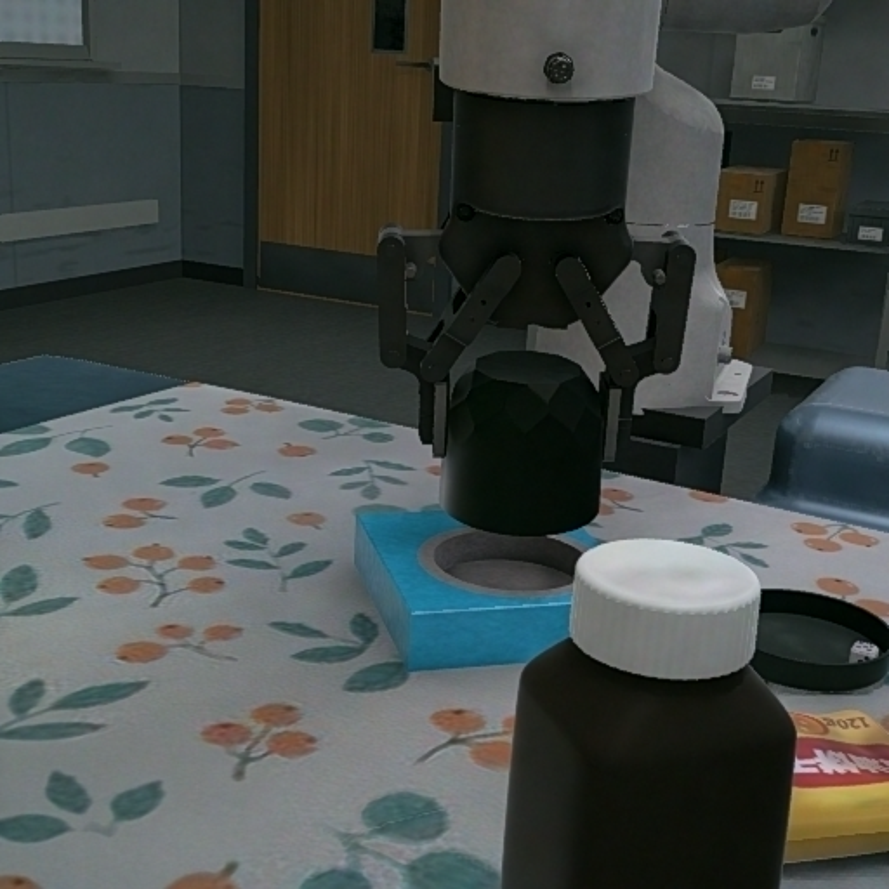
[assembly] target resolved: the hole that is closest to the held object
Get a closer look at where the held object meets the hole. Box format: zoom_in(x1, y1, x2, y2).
zoom_in(310, 320, 680, 690)
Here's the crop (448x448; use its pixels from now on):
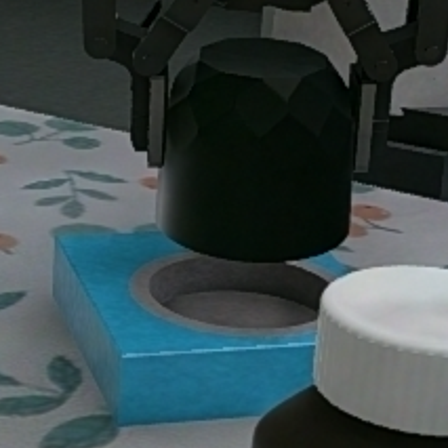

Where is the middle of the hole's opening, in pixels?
[242, 290]

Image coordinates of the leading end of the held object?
[252, 219]

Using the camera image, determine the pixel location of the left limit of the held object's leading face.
[155, 213]

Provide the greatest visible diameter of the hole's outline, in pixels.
190

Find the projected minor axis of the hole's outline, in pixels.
71

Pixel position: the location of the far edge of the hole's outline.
[245, 256]

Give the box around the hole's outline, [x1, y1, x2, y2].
[147, 255, 337, 328]

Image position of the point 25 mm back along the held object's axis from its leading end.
[256, 160]

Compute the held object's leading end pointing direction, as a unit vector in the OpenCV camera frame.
[-0.04, 0.93, 0.37]

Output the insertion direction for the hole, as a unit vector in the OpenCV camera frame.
[-0.05, 0.95, 0.29]

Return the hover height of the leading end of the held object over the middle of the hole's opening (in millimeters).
35

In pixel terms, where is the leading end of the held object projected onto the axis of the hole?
[248, 208]

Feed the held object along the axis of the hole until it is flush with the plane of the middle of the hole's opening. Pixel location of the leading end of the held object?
[246, 303]

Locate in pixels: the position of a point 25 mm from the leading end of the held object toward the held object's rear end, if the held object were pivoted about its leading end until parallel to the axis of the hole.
[256, 158]

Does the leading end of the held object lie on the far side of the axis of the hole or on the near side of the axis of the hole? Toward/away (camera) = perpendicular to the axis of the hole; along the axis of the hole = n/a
Near side

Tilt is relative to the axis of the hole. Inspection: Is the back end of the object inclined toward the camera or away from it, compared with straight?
The back end is inclined 5° toward the camera.

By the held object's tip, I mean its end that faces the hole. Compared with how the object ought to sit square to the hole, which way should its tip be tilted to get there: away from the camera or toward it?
Toward it

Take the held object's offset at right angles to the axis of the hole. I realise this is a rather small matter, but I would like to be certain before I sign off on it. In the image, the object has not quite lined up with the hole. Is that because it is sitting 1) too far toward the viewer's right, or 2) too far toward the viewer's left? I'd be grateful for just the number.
1

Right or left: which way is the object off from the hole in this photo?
It's off to the right.
